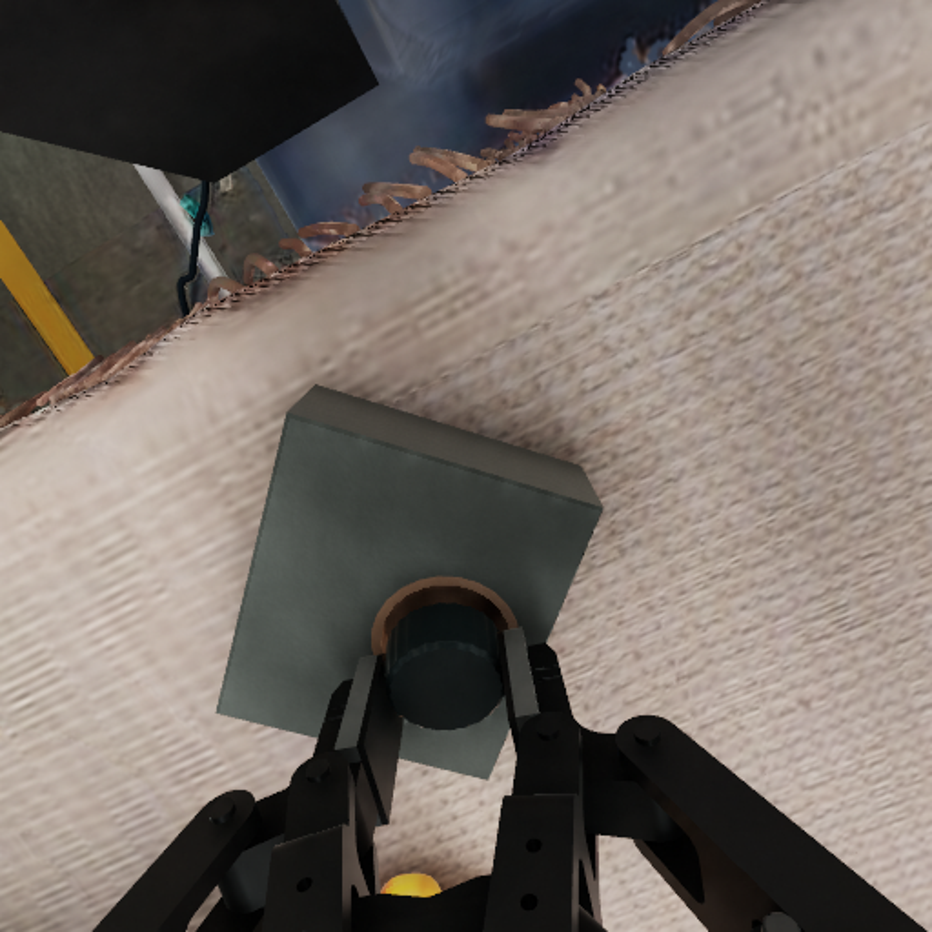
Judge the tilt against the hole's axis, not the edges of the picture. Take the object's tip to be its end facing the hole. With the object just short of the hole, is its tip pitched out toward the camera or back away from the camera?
Out toward the camera

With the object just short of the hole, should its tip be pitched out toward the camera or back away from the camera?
Back away from the camera

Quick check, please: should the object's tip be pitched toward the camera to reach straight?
No

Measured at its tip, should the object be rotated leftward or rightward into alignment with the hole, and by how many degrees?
Rightward, 3°

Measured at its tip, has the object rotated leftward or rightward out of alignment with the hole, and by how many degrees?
Leftward, 3°
